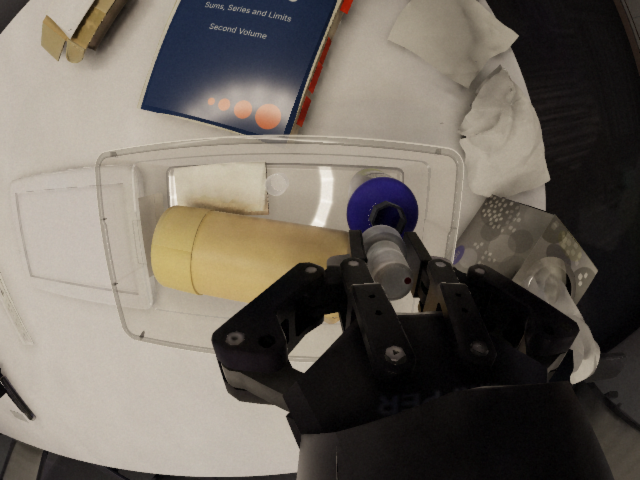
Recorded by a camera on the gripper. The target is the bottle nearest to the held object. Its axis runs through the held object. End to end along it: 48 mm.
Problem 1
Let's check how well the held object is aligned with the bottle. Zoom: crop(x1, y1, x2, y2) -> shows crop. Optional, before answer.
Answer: crop(320, 150, 470, 300)
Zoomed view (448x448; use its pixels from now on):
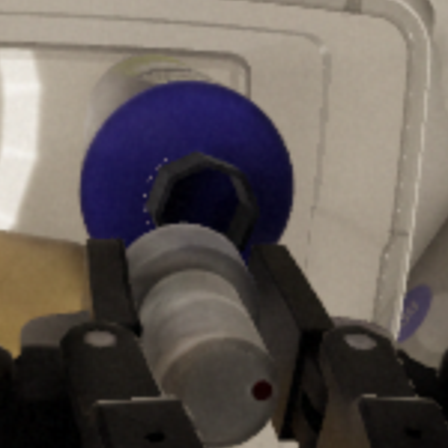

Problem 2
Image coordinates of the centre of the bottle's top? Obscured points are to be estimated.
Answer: (208, 213)

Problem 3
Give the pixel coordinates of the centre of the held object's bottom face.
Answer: (179, 291)

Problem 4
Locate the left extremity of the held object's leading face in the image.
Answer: (109, 290)

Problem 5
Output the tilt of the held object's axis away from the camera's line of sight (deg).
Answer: 21

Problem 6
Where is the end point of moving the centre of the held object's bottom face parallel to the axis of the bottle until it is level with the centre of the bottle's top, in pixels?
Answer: (169, 273)

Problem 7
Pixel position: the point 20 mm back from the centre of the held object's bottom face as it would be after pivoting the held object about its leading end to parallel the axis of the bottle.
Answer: (199, 325)

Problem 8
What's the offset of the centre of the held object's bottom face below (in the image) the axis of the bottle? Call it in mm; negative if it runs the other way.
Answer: +13.0

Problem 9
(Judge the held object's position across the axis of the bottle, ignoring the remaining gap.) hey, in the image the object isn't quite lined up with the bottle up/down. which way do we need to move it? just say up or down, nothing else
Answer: up

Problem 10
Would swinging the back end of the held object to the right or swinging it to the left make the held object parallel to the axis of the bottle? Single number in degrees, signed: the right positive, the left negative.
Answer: +1

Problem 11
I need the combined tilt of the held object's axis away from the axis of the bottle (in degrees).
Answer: 2
